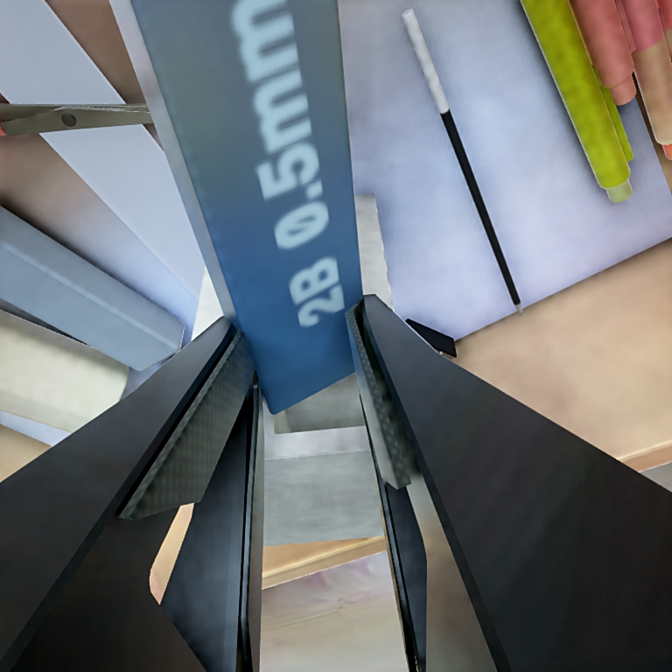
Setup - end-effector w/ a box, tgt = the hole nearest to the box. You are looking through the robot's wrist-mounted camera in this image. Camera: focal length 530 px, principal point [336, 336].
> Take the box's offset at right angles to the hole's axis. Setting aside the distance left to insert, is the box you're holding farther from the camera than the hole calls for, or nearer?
Nearer

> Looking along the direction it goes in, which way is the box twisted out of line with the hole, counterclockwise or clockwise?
It's twisted 28° counterclockwise out of line.

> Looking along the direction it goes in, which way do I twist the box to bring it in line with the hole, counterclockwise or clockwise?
Twist it 28° clockwise.

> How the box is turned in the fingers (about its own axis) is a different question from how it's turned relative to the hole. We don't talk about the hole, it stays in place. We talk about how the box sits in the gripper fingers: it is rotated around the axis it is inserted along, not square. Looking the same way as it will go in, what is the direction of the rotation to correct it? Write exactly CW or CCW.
CW

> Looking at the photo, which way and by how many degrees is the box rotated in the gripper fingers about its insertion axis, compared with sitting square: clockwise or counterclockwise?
counterclockwise, 27°

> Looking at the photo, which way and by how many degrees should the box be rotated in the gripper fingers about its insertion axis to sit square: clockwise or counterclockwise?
clockwise, 27°

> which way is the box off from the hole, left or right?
left

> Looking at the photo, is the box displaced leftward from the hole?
Yes
